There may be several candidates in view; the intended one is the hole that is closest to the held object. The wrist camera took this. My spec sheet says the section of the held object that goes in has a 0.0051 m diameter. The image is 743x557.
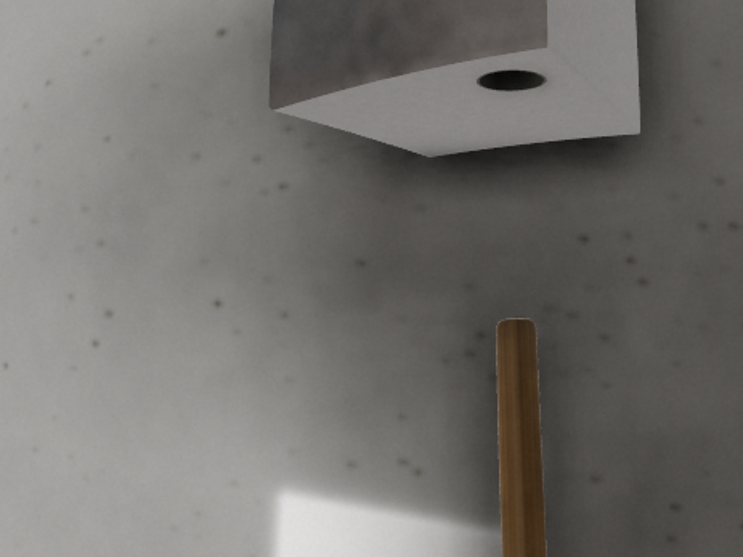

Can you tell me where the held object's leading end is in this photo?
[515, 318]

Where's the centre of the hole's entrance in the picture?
[511, 80]

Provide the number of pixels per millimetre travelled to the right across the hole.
9.8

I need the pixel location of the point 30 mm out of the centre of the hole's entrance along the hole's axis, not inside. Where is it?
[516, 364]

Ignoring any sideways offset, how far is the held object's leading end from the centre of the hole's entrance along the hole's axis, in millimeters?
25 mm

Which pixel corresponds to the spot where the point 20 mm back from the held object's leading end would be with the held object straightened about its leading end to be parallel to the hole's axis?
[520, 502]

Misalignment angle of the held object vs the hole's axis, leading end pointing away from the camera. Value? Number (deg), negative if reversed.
-2.4

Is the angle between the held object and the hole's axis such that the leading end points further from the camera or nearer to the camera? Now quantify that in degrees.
Nearer, 2.4°

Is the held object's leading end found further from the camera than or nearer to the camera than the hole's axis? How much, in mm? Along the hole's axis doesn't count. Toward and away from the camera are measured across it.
Further, 2 mm

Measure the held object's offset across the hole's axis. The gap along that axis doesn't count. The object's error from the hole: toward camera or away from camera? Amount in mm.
Away from camera, 2 mm.
